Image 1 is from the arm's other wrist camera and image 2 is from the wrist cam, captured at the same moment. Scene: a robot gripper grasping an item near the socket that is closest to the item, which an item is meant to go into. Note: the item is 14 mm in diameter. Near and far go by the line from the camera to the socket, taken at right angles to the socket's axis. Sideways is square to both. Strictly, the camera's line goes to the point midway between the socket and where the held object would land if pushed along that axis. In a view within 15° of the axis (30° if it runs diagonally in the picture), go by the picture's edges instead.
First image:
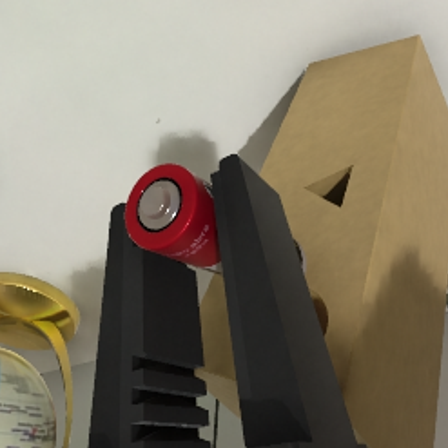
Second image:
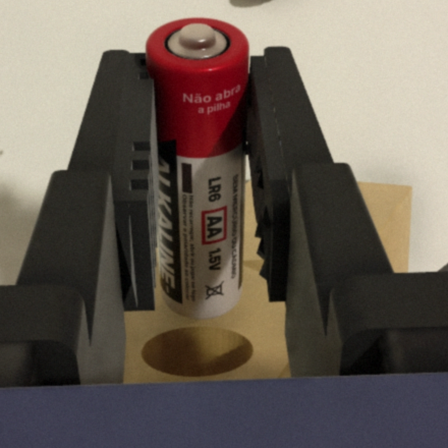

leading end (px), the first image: [279, 264]
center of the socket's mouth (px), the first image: [289, 322]
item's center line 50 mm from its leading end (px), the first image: [153, 201]
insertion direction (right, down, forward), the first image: [0.53, 0.72, 0.44]
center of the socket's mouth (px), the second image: [197, 350]
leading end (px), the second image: [201, 291]
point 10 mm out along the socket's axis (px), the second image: [195, 292]
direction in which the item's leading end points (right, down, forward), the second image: [-0.01, 0.75, 0.67]
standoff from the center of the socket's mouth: 5.3 mm
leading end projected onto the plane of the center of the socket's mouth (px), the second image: [202, 319]
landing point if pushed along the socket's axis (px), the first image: [289, 277]
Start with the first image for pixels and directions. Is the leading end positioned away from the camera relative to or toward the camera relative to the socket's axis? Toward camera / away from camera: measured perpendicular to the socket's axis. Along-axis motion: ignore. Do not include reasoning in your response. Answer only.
away
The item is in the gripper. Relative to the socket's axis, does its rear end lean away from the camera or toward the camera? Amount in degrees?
toward, 22 degrees
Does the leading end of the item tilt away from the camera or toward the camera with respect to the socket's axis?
away
